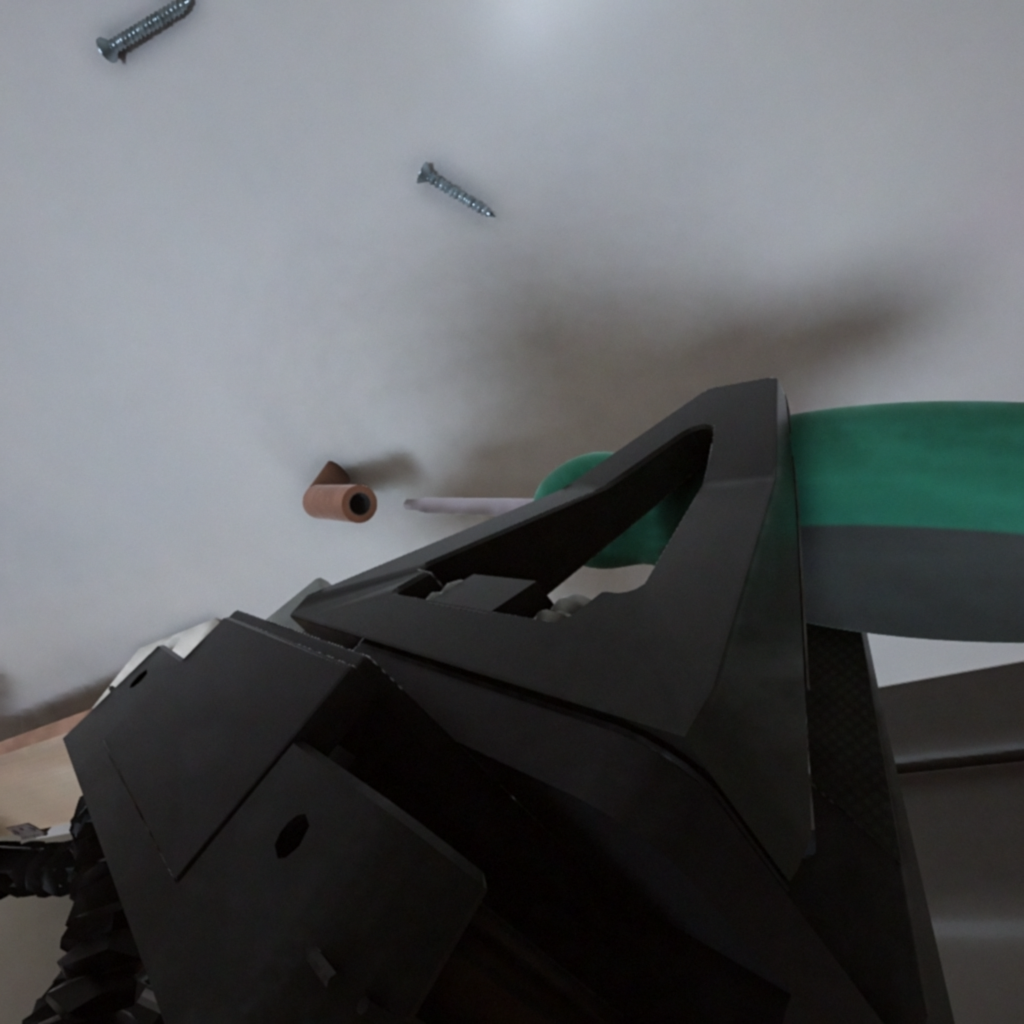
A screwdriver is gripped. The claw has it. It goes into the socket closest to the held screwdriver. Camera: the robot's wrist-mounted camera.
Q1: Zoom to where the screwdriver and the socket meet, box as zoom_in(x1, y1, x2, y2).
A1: zoom_in(300, 440, 450, 590)
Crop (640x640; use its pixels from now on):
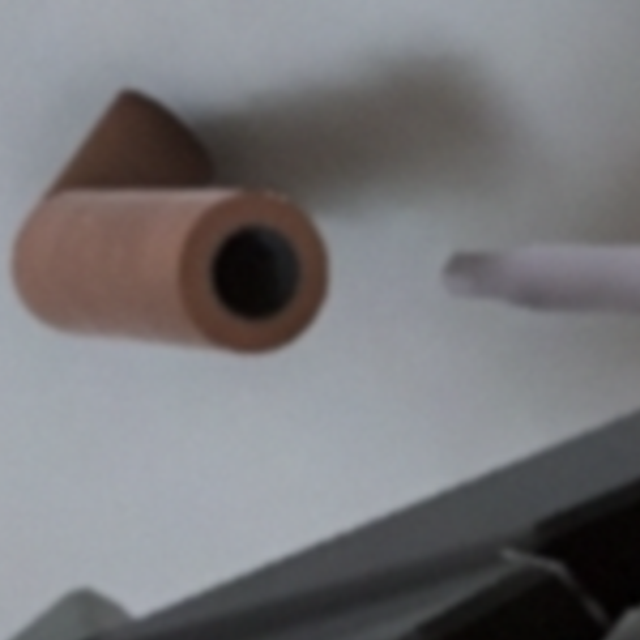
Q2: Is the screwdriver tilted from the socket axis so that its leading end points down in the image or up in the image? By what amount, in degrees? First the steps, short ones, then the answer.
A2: Leading end at (445, 275)
20 mm back along its center line: (579, 278)
If it were straight, that would be at (577, 282)
The difference has a component of 3.9 px up in the image
At about 13.61 px/mm, that's 3.9 / 13.61 = 0.3 mm
Its rear end leans asin(0.3 / 20) = 1° that way, so its leading end points down in the image
So: 1° down
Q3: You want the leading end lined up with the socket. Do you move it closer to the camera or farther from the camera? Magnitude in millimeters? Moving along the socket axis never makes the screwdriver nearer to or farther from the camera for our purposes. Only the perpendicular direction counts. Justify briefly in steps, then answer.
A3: Leading end at (445, 275), socket at (255, 273)
Gap along the axis ≈ 27.0 mm
Pushed straight in, it lands at (296, 268)
Its miss has a component of 40.0 px farther from the camera
Scale that way ≈ 10.72 px/mm
Offset = 40.0 / 10.72 = 3.7 mm
So: 3.7 mm closer
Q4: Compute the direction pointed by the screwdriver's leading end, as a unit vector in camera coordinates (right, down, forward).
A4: [-0.63, -0.02, 0.78]
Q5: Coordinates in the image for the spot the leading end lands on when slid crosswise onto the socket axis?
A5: (402, 281)
